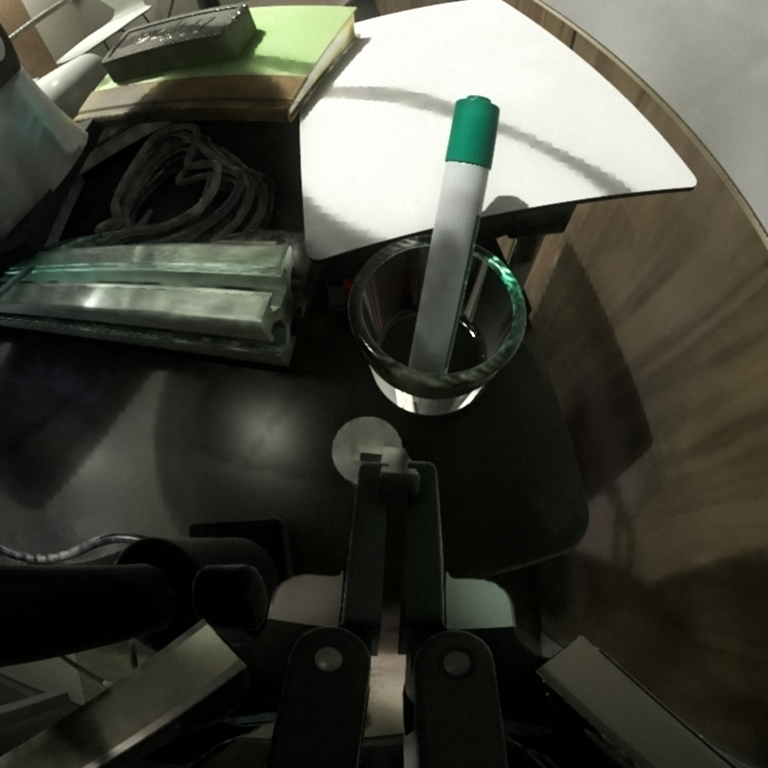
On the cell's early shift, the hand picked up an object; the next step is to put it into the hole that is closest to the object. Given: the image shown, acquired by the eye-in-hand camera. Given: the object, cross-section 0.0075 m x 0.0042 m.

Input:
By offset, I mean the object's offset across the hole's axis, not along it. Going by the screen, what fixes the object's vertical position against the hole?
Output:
Bring it higher
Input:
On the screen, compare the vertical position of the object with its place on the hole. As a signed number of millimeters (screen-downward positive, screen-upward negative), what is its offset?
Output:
+1.9 mm
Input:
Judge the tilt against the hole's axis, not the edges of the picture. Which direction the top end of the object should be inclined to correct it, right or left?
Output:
It should be inclined to the left.
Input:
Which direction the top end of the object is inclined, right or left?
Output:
It is inclined to the right.
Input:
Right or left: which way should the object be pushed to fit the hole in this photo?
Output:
It should be pushed to the left.
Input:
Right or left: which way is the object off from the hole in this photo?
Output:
It's off to the right.
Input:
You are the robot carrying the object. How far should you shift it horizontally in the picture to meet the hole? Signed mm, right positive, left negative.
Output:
-9.3 mm
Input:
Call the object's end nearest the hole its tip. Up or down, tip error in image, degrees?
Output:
Up 16°
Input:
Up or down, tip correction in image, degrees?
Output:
Down 16°
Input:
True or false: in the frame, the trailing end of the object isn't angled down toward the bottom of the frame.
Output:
False
